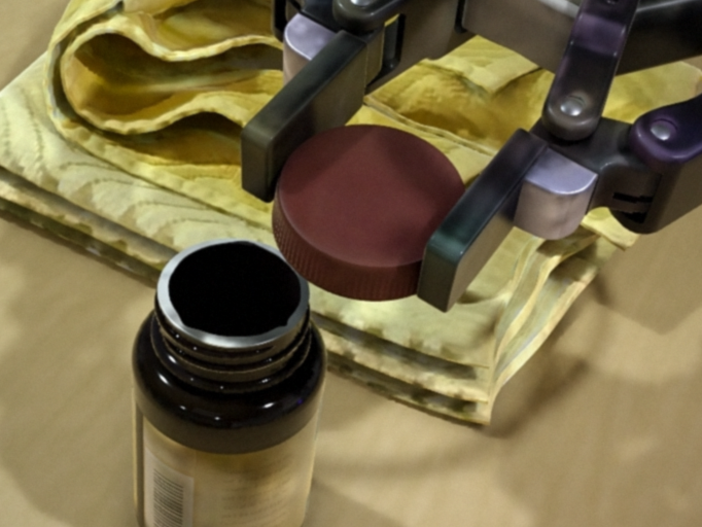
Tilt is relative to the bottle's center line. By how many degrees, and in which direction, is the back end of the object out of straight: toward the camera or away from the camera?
8°, toward the camera
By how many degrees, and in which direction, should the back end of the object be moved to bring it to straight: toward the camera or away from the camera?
8°, away from the camera
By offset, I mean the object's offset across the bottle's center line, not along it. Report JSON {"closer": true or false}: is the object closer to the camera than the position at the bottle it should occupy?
{"closer": true}
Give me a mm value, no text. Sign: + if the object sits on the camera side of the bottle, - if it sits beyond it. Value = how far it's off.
1.4
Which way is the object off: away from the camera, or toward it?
toward
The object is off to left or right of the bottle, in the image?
Right
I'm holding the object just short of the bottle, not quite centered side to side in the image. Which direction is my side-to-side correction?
Leftward.
